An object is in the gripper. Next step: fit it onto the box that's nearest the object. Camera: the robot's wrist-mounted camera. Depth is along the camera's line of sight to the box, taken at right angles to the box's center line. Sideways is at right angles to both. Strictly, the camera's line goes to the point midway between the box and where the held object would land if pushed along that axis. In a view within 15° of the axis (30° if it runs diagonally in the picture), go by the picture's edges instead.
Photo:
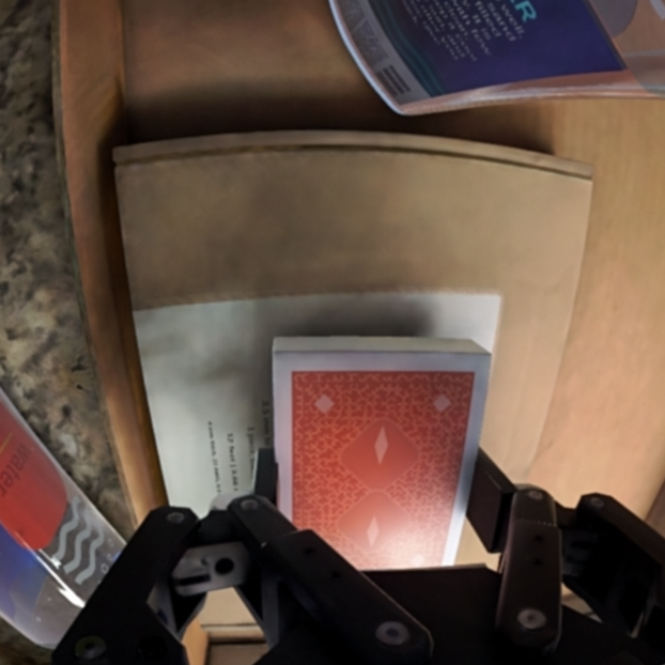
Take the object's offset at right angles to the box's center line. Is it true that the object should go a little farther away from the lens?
Yes
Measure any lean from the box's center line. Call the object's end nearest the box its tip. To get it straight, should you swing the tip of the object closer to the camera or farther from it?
closer
